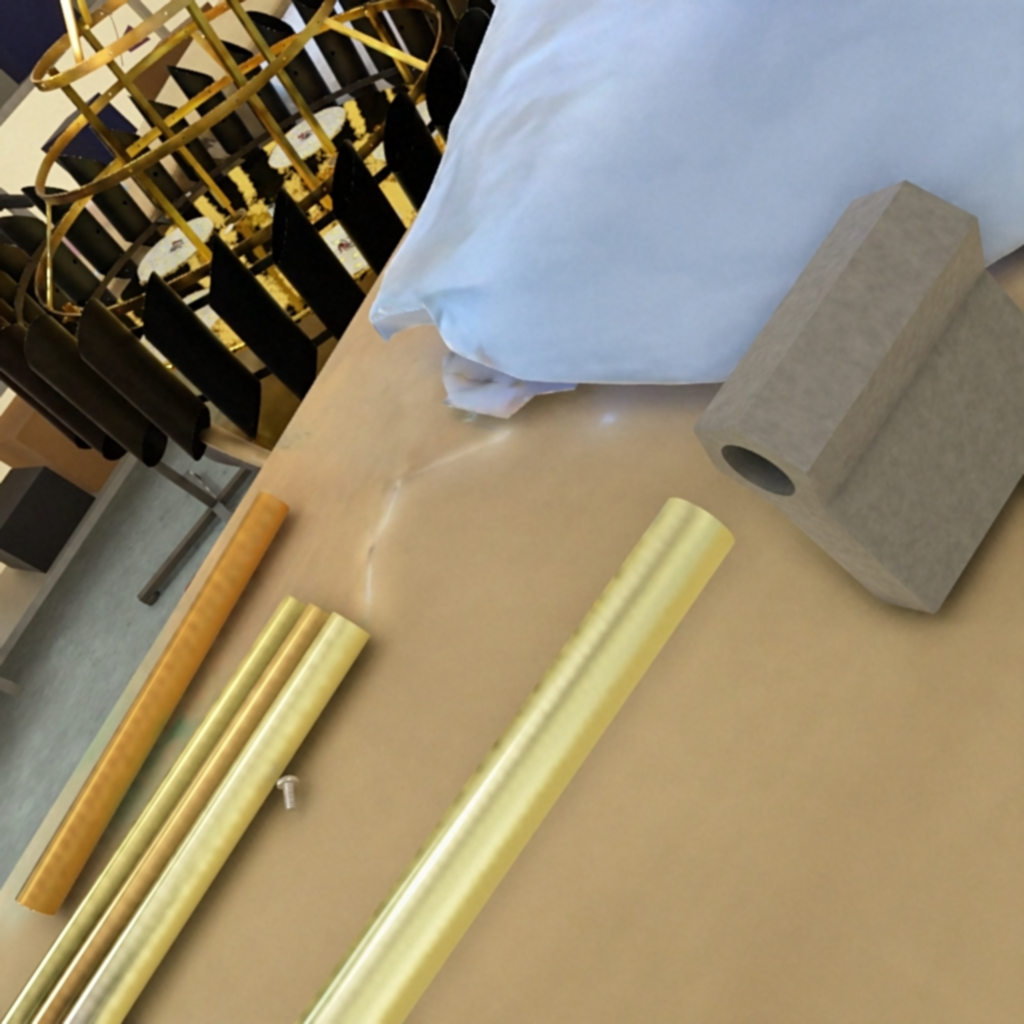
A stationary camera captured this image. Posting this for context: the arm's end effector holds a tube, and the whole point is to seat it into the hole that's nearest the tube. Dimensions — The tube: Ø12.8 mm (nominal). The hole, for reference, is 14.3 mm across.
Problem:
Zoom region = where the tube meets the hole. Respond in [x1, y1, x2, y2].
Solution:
[450, 370, 950, 870]
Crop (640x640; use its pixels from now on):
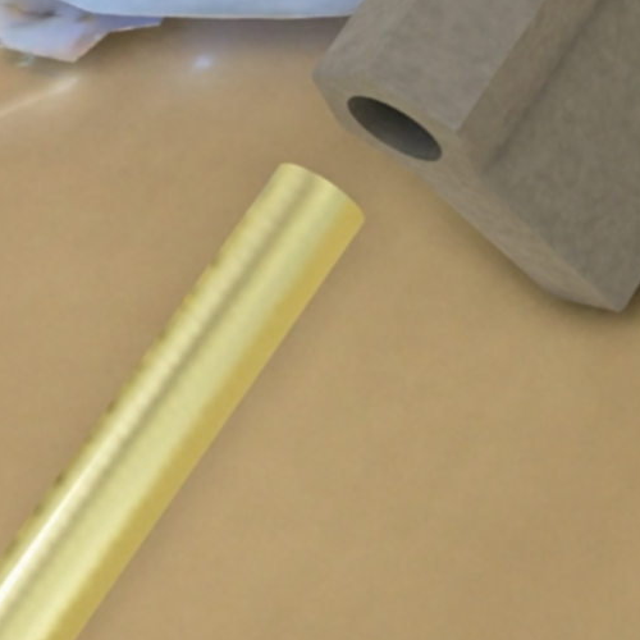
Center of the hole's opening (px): (393, 129)
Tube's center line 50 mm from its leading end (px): (92, 519)
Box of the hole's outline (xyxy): [347, 95, 442, 161]
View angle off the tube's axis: 74°
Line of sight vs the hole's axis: 71°
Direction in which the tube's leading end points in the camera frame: [0.59, -0.79, 0.17]
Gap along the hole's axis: 14.1 mm
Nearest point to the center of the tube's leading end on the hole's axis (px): (335, 214)
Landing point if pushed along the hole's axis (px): (380, 107)
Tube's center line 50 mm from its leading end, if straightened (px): (96, 522)
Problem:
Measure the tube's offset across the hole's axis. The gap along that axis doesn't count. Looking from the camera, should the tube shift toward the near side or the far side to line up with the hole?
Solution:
Far side
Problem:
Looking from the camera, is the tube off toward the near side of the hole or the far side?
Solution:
Near side
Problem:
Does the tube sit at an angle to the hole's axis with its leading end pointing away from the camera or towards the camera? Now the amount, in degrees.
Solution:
Away, 1°
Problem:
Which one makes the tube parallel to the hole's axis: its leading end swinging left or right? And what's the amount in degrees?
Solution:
Left, 1°
